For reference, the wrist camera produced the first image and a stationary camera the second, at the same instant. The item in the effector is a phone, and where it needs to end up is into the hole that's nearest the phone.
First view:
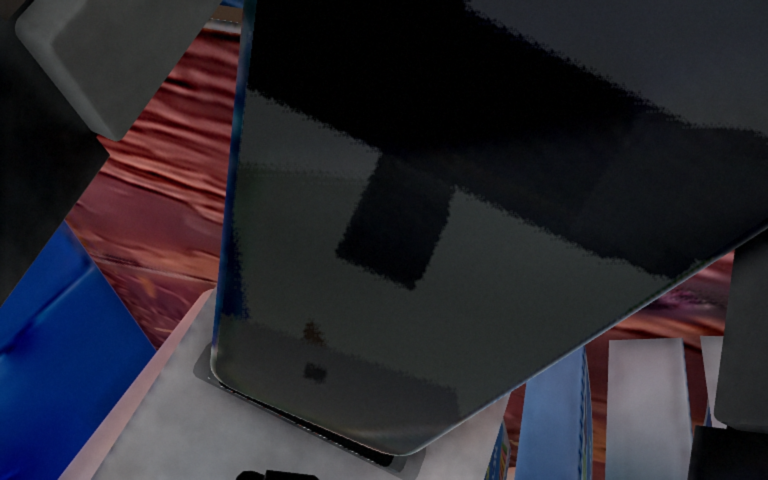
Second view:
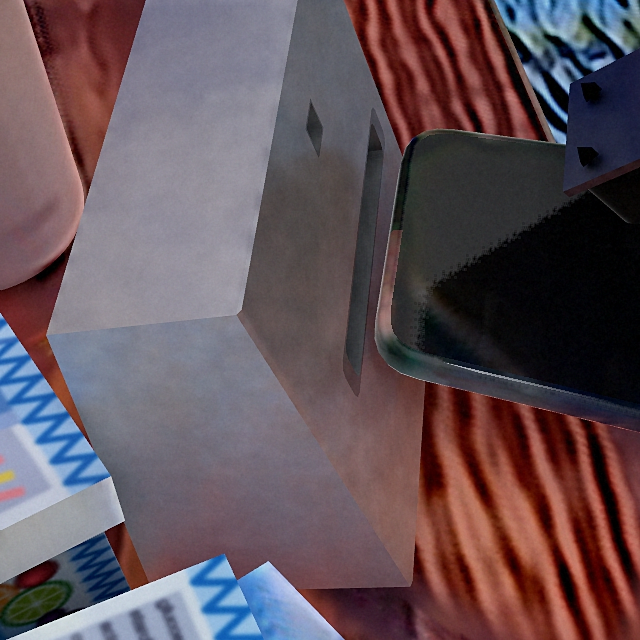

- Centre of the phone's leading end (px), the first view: (311, 410)
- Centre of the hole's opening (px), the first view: (310, 410)
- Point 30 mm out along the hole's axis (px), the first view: (313, 407)
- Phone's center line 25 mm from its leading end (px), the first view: (334, 373)
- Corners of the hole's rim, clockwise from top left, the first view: (223, 346), (414, 441), (400, 475), (204, 378)
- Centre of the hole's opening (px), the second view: (365, 242)
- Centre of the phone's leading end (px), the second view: (388, 239)
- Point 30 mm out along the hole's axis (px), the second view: (496, 226)
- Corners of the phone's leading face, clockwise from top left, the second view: (405, 135), (374, 333), (370, 352), (400, 157)
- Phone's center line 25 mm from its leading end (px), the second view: (497, 258)
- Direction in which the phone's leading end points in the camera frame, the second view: [-0.98, -0.17, 0.01]
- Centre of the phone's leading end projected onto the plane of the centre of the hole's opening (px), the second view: (365, 242)
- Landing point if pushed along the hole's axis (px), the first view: (310, 410)

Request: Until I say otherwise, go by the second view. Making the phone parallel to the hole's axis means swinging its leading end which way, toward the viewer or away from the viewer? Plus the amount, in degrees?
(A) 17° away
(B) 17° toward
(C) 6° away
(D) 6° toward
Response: A

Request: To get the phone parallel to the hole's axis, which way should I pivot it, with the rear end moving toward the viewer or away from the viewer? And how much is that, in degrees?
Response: Toward, 17°

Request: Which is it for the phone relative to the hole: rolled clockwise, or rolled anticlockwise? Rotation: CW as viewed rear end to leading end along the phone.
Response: Anticlockwise

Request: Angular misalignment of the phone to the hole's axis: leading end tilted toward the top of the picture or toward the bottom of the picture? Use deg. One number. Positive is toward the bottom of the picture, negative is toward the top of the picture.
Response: -17

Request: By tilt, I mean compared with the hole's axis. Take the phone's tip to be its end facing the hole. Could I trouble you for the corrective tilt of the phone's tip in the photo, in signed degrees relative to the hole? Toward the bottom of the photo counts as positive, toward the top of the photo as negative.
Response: +17°
